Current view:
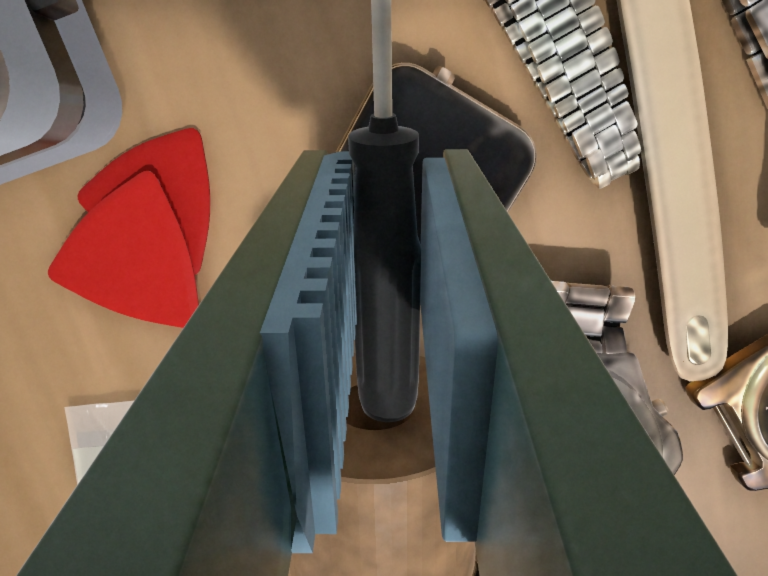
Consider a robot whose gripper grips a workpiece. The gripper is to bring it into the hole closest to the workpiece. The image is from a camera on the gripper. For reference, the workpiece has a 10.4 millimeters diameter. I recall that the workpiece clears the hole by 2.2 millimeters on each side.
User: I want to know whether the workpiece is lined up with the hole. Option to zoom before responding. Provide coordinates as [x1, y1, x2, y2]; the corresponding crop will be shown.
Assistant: [220, 120, 590, 490]
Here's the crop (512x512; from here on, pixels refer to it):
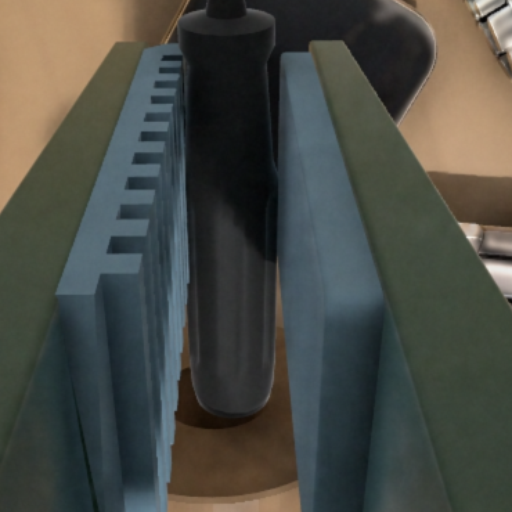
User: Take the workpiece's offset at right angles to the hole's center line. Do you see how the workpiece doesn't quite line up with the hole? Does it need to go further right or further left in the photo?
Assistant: It needs to go further left.
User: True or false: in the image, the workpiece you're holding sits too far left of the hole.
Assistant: False
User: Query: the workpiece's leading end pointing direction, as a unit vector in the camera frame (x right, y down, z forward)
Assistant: [0.02, 0.85, 0.52]
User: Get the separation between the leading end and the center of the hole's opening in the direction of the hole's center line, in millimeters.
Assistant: 2.5 mm
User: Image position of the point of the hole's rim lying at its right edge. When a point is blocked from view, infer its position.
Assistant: (271, 391)
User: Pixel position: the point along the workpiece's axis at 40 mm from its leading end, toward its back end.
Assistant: (227, 96)
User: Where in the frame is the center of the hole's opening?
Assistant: (215, 393)
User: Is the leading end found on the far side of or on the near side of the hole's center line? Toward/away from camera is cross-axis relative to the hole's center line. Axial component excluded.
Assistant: near side
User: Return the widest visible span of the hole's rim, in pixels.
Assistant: 112 px
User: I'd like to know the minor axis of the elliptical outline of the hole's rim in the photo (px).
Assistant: 67 px
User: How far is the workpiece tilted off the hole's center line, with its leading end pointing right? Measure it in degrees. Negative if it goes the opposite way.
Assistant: 0
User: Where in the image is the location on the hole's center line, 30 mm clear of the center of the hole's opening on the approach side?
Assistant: (209, 179)
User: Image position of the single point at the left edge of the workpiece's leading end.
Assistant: (195, 398)
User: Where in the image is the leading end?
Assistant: (233, 397)
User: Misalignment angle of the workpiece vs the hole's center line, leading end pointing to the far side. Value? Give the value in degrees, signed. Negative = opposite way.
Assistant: 7
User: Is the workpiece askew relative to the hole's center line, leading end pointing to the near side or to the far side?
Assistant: far side
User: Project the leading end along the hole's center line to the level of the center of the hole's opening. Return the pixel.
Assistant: (233, 413)
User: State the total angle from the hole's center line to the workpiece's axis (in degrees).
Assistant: 7 degrees
